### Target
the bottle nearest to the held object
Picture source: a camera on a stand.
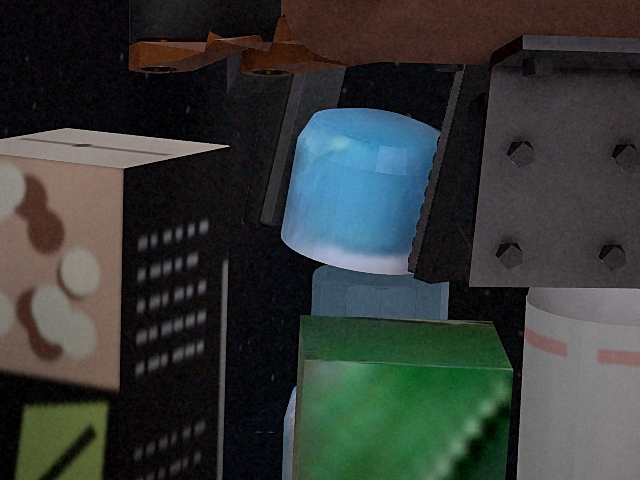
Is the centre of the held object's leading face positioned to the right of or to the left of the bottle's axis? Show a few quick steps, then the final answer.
Leading end at [359, 247], bottle at [381, 273]
Gap along the axis ≈ 5.8 mm
Pushed straight on, it lands at [358, 270]
Its miss has a component of 23.0 px to the left
Scale that way ≈ 4.12 px/mm
Offset = 23.0 / 4.12 = 5.6 mm
So: Left
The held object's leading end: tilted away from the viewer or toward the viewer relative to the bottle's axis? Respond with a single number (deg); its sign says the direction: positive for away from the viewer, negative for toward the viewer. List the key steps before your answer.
Leading end at [359, 247]
30 mm back along its center line: [380, 128]
If it were straight, that would be at [364, 124]
The difference has a component of 1.8 px toward the viewer
At about 0.53 px/mm, that's 1.8 / 0.53 = 3.4 mm
Its top leans asin(3.4 / 30) = 7° that way, so its leading end points away from the viewer
So: +7
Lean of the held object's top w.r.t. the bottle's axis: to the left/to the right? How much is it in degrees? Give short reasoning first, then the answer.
Leading end at [359, 247]
30 mm back along its center line: [380, 128]
If it were straight, that would be at [364, 124]
The difference has a component of 16.5 px to the right
At about 4.17 px/mm, that's 16.5 / 4.17 = 4.0 mm
Its top leans asin(4.0 / 30) = 8° that way, so its leading end points to the left
So: 8° right
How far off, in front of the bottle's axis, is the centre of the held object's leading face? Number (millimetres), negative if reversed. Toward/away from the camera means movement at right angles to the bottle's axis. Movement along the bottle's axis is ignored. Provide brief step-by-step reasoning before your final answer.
Leading end at [359, 247], bottle at [381, 273]
Gap along the axis ≈ 5.8 mm
Pushed straight on, it lands at [358, 270]
Its miss has a component of 2.3 px away from the viewer
Scale that way ≈ 0.8 px/mm
Offset = 2.3 / 0.8 = 2.9 mm
So: -2.9
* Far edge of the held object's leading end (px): [361, 224]
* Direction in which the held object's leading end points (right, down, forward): [-0.16, 0.94, 0.29]
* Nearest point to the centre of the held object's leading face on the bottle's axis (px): [382, 250]
